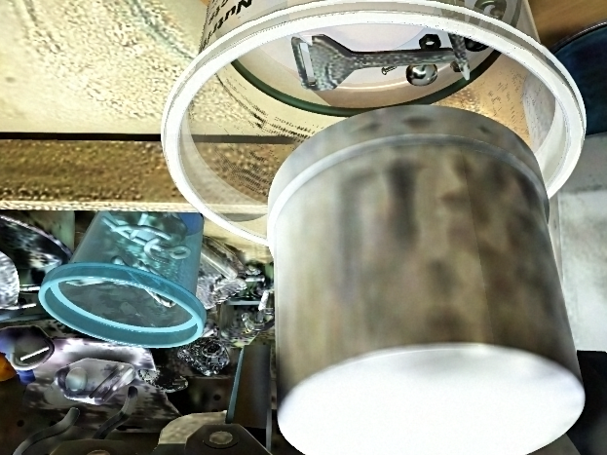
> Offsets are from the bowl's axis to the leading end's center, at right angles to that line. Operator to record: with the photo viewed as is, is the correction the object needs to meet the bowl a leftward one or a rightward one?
Leftward
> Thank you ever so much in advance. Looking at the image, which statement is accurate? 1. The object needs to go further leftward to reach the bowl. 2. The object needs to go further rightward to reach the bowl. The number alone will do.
1
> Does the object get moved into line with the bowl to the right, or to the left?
left
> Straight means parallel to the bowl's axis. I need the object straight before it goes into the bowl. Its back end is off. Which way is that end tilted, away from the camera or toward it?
Toward the camera.
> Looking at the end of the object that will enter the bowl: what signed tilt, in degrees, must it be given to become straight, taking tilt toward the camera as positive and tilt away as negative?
9°
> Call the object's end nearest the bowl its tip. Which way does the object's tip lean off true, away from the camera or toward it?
Away
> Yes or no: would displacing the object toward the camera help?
No
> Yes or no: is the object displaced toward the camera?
Yes
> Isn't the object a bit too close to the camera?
Yes
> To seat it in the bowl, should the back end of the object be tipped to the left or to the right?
left
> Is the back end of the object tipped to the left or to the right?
right
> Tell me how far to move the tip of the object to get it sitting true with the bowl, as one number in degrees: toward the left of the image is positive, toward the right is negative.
-3°
